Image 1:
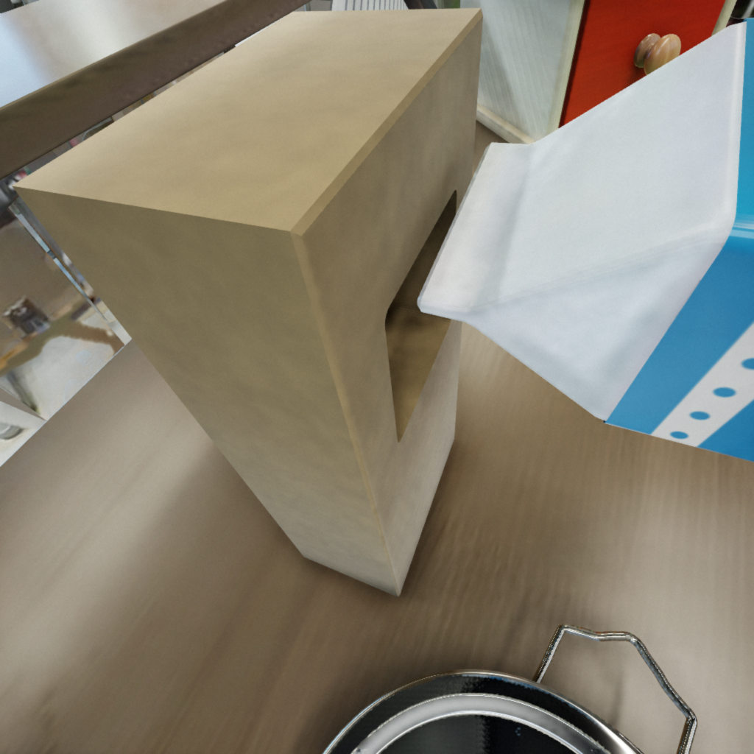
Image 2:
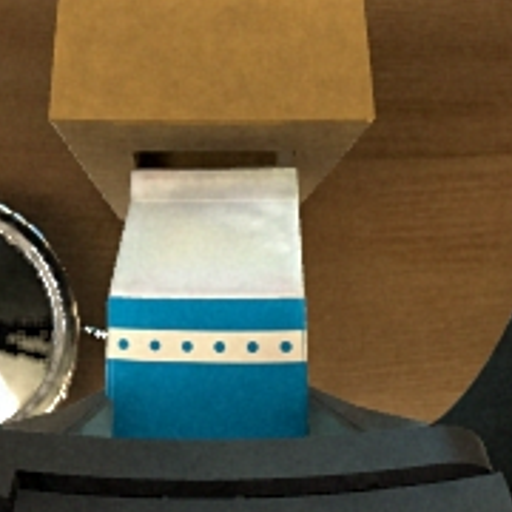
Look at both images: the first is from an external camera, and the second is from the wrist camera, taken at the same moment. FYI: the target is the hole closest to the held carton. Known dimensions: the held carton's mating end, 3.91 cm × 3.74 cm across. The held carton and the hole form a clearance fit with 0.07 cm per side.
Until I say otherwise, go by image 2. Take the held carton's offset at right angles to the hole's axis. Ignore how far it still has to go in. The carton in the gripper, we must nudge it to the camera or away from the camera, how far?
Away from the camera, 25 mm.
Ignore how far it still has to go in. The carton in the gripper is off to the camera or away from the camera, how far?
To the camera, 25 mm.
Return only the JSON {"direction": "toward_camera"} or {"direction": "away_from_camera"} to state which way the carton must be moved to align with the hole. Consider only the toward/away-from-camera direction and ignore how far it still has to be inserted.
{"direction": "away_from_camera"}
